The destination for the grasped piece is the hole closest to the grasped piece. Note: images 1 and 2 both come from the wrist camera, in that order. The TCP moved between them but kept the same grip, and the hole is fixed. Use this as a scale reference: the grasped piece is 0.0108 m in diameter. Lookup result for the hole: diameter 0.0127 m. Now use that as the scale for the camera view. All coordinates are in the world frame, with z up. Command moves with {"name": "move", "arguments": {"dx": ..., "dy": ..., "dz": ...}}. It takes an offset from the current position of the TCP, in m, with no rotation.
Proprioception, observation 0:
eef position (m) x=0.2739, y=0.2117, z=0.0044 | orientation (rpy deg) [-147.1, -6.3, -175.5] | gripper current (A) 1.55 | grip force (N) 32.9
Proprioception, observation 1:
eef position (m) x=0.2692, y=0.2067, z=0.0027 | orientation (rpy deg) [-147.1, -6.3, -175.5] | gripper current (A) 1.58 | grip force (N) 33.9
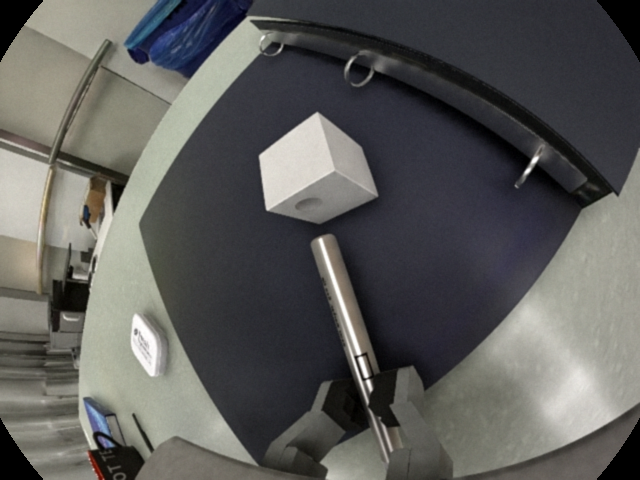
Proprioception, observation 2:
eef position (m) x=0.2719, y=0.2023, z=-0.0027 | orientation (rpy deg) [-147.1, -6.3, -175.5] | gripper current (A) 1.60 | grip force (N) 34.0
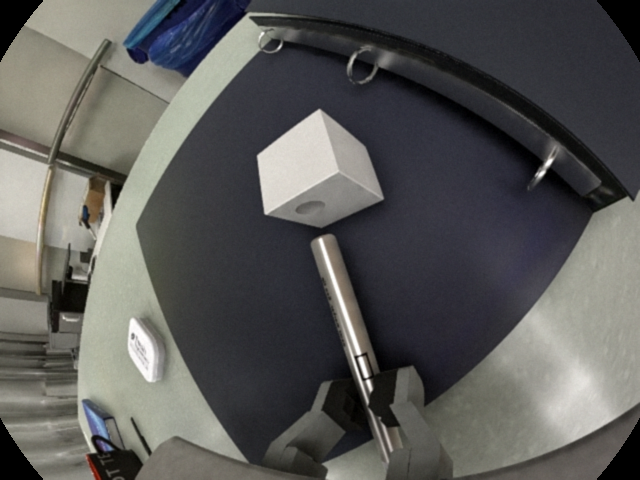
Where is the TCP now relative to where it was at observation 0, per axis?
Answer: x=-0.0020, y=-0.0094, z=-0.0071
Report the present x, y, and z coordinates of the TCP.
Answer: x=0.2719, y=0.2023, z=-0.0027
